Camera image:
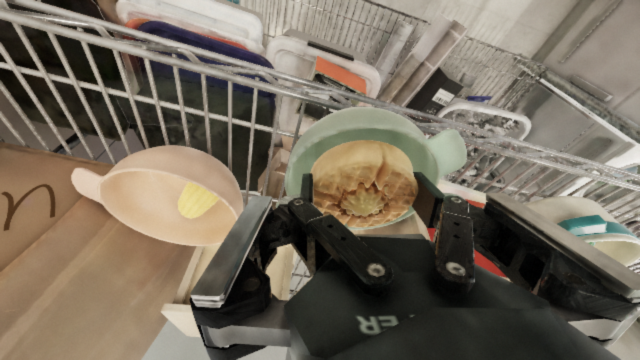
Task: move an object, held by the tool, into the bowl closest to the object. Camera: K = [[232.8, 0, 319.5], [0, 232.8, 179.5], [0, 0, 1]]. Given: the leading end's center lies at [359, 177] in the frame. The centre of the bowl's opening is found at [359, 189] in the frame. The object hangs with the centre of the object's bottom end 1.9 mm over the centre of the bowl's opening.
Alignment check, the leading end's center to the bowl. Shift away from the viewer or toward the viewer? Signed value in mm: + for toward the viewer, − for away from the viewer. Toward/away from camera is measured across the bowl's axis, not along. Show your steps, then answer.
Leading end at [359, 177], bowl at [359, 189]
Gap along the axis ≈ 1.9 mm
Pushed straight in, it lands at [359, 175]
Its miss has a component of 13.8 px toward the viewer
Scale that way ≈ 0.87 px/mm
Offset = 13.8 / 0.87 = 15.9 mm
=> -15.9
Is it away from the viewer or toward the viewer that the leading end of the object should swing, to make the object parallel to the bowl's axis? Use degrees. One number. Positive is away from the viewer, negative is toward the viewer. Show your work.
If it were straight, the object would be seen about 47° from end-on
It's seen about 47° from end-on
Its back end leans 47 - 47 = 0°
=> 0
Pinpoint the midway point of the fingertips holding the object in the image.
[358, 180]
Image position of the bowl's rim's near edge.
[351, 129]
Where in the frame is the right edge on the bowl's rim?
[436, 180]
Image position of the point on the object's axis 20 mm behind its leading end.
[362, 198]
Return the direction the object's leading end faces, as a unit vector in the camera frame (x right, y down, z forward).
[0.02, -0.74, 0.68]
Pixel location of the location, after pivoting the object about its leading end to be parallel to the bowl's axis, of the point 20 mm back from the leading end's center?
[362, 198]
